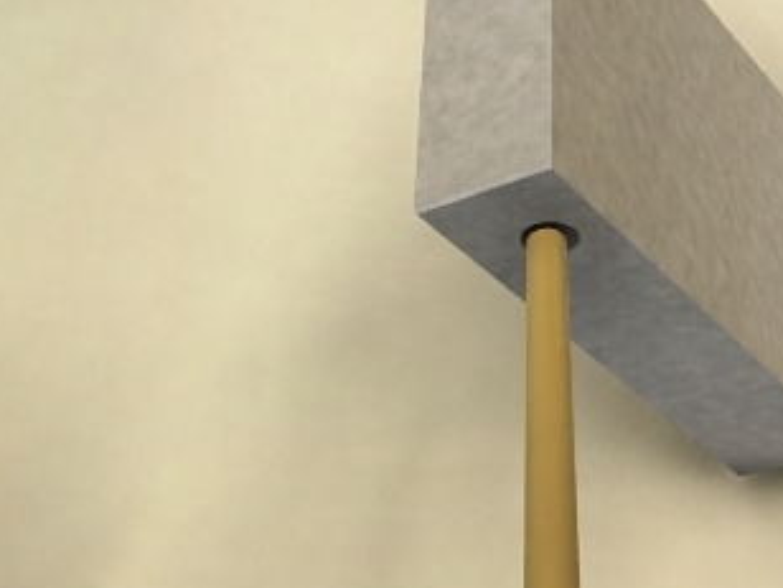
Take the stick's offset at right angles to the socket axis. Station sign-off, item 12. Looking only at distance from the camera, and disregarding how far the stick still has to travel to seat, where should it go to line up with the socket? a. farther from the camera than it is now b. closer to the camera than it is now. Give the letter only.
a

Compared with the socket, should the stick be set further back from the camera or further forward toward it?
Further back

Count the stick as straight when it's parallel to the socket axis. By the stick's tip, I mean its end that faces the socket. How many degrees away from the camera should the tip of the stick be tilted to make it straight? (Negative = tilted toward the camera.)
-11°
